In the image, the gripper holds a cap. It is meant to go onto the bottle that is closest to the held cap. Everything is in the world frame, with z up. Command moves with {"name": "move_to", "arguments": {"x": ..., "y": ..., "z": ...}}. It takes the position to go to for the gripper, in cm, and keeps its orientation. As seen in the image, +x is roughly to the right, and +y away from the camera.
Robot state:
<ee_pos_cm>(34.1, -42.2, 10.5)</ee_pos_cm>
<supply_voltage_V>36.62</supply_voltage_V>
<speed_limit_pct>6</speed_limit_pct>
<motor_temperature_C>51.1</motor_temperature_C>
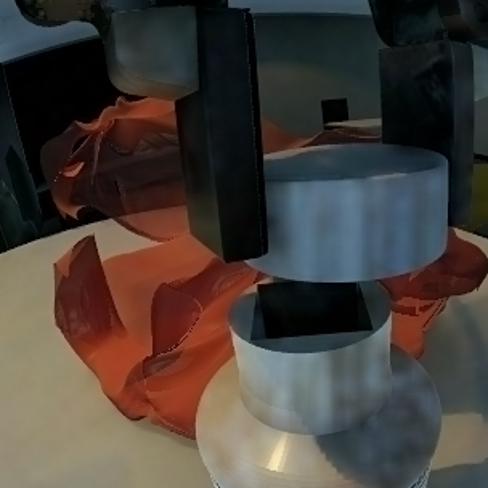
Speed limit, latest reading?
6%

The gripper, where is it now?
(34.1, -42.2, 10.5)

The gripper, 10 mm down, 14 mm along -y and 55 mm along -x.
{"name": "move_to", "arguments": {"x": 28.6, "y": -43.6, "z": 9.5}}

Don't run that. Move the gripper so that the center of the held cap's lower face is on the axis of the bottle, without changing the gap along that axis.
{"name": "move_to", "arguments": {"x": 33.3, "y": -42.8, "z": 10.5}}
